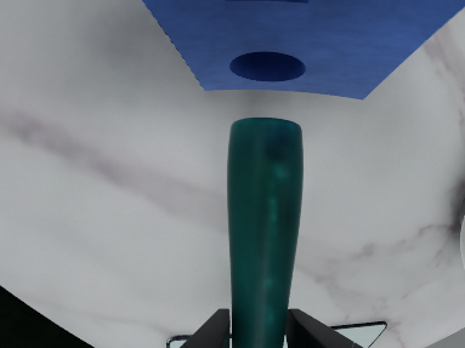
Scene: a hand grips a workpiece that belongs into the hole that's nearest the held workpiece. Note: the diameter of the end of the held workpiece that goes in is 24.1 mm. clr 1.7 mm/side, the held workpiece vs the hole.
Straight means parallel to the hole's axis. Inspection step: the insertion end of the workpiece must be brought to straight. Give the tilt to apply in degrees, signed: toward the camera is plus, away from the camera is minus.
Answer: -4°
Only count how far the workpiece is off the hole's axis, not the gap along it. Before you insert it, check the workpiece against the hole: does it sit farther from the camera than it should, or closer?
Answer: Closer
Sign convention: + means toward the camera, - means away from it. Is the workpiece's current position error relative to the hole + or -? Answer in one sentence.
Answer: The error is +.
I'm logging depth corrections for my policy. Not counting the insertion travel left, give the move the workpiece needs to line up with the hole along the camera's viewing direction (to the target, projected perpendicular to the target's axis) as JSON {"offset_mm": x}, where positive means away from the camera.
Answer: {"offset_mm": 12.2}
